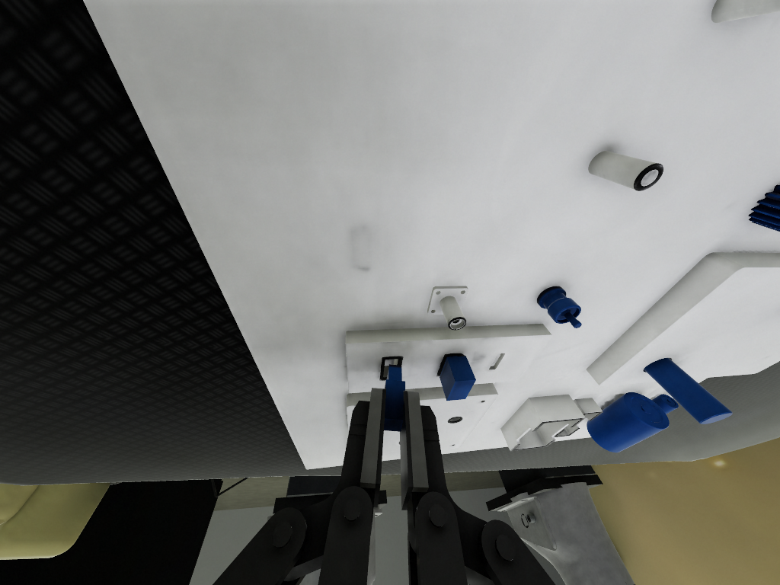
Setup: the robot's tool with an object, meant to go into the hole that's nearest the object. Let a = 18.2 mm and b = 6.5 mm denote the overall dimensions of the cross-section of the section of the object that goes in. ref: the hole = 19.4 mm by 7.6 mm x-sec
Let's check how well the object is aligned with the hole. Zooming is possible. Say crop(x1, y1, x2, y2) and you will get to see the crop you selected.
crop(330, 340, 450, 460)
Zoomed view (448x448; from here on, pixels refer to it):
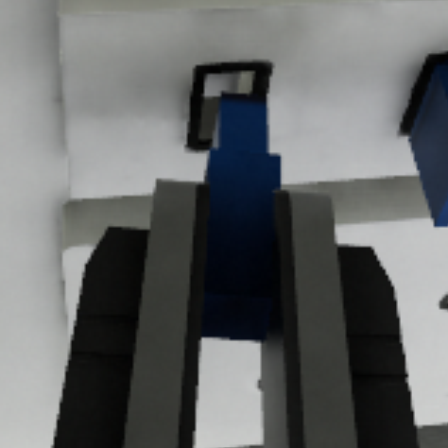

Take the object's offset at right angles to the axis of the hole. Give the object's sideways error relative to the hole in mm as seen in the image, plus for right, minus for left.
+1.0 mm

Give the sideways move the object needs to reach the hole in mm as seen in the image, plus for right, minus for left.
-1.0 mm

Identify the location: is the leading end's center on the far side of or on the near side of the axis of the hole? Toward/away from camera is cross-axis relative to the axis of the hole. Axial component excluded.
near side

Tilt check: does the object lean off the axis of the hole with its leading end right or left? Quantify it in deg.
right, 7.3°

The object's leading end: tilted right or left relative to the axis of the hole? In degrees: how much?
right, 7.3°

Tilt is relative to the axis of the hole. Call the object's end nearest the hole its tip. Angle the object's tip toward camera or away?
toward

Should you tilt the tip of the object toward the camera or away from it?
toward
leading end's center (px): (236, 136)
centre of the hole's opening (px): (225, 109)
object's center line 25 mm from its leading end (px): (234, 312)
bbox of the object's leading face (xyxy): [207, 91, 267, 177]
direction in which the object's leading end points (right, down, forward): [0.02, -0.55, 0.84]
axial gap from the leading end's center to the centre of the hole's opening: 9.0 mm
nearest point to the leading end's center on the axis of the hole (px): (232, 163)
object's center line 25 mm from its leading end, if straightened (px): (262, 323)
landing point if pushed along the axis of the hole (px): (228, 81)
